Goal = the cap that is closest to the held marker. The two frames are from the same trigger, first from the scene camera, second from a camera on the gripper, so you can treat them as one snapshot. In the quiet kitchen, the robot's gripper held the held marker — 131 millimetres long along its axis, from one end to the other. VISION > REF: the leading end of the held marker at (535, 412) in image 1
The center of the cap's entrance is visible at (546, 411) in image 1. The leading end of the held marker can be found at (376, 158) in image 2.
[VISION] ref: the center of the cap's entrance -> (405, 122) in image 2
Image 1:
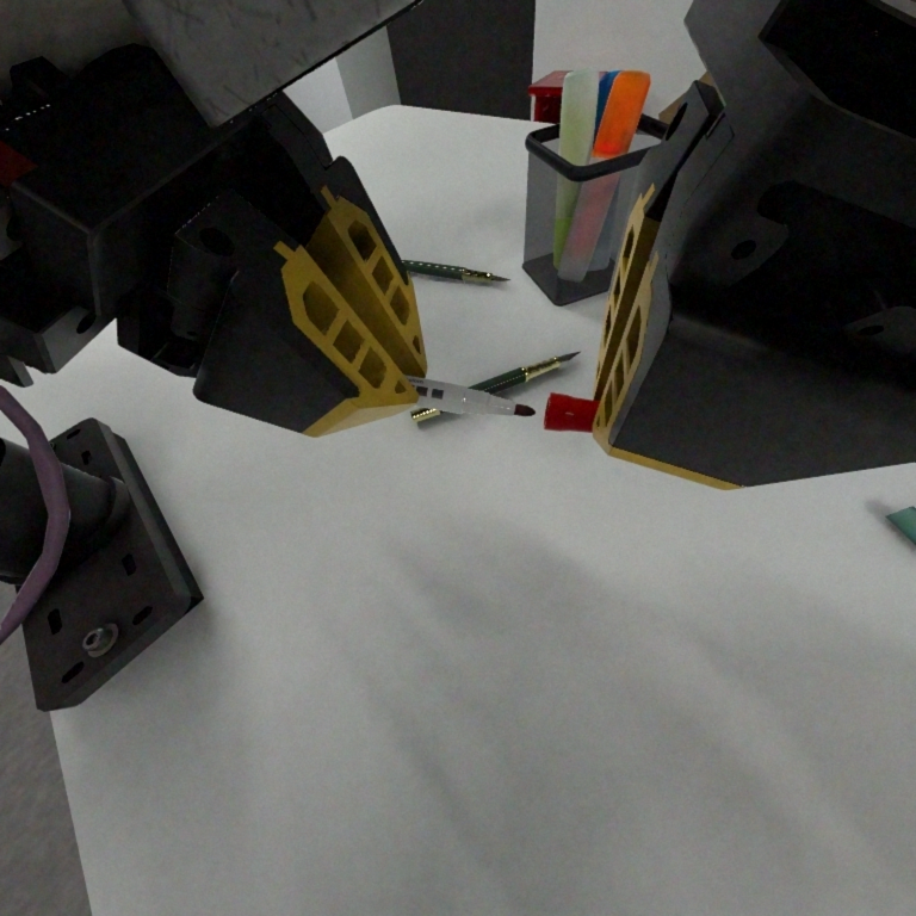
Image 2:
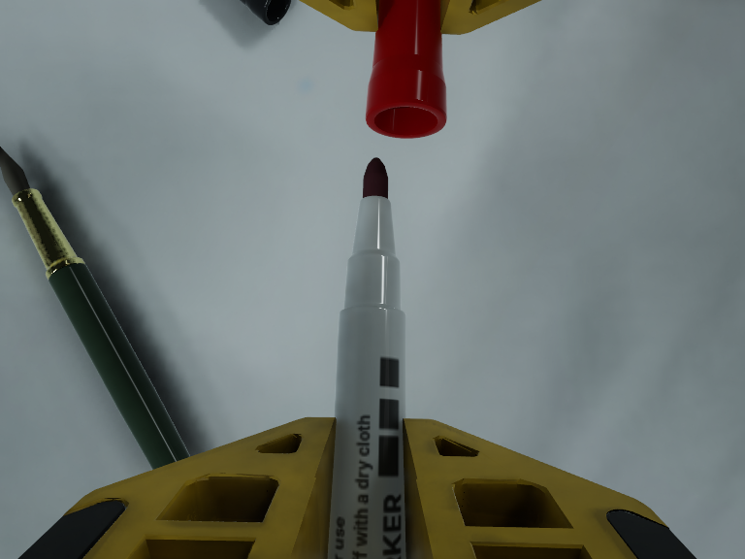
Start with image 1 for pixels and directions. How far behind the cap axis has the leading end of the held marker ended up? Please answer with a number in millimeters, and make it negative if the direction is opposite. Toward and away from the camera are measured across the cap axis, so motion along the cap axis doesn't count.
9.3
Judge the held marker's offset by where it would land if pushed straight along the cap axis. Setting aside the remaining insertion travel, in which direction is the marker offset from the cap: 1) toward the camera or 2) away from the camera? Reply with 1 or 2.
2
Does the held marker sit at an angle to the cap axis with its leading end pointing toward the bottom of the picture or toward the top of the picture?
down
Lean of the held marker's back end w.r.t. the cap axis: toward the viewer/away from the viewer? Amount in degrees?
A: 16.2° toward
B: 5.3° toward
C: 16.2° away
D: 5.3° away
B
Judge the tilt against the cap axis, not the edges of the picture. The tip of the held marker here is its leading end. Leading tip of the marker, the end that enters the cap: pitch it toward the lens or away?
Toward the lens
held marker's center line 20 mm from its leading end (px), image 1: (486, 404)
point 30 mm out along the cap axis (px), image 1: (467, 401)
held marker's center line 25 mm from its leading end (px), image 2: (373, 290)
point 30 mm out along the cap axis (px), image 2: (399, 295)
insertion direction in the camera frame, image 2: [0.04, -0.98, 0.19]
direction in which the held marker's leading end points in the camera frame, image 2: [0.02, -0.96, 0.28]
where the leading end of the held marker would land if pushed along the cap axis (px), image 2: (377, 140)
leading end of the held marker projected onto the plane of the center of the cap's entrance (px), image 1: (544, 414)
